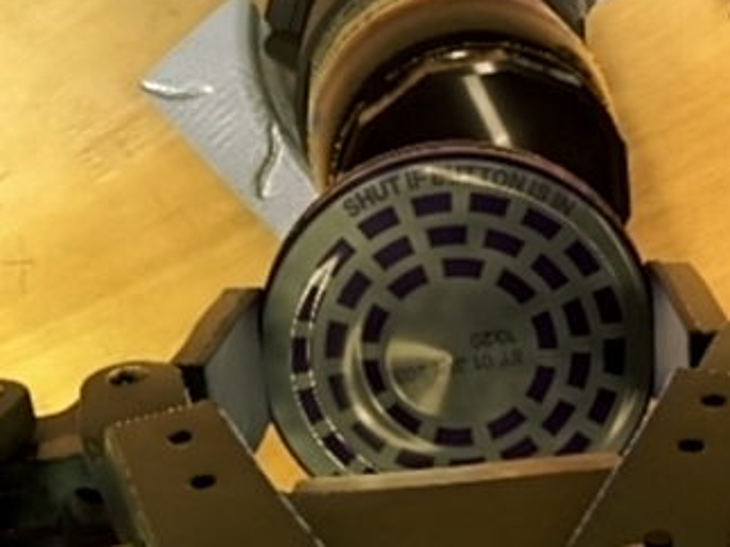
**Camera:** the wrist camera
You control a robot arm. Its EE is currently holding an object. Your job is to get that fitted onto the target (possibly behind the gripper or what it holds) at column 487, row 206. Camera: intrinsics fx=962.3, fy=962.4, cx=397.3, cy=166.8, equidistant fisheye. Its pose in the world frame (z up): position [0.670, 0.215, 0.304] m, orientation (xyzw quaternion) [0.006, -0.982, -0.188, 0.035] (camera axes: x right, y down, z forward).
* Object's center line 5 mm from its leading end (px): (458, 350)
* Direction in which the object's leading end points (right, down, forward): [0.05, -0.12, 0.99]
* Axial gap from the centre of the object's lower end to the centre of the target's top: 36 mm
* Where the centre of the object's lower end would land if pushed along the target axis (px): (435, 244)
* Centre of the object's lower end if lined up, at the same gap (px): (520, 296)
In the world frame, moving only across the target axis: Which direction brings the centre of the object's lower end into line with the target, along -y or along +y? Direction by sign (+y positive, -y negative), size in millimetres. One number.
-8
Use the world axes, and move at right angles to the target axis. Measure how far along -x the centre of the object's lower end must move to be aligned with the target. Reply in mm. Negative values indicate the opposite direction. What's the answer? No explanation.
10
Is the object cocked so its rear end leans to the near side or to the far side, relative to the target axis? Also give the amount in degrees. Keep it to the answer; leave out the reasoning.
Near side, 16°
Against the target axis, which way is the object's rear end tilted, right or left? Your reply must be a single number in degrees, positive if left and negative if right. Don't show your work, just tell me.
2
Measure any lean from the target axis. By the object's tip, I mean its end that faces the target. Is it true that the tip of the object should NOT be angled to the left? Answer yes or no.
no
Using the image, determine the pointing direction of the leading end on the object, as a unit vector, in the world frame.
[-0.12, 0.26, -0.96]
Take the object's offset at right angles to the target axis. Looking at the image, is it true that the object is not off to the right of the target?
Yes
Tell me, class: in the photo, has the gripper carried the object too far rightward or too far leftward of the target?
It has carried it too far leftward.
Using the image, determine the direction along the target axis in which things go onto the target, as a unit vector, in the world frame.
[0.00, 0.00, -1.00]
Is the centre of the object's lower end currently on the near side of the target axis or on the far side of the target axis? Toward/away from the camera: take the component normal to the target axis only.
Far side
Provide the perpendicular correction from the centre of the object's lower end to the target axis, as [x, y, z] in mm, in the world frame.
[-9.9, -8.3, 0.0]
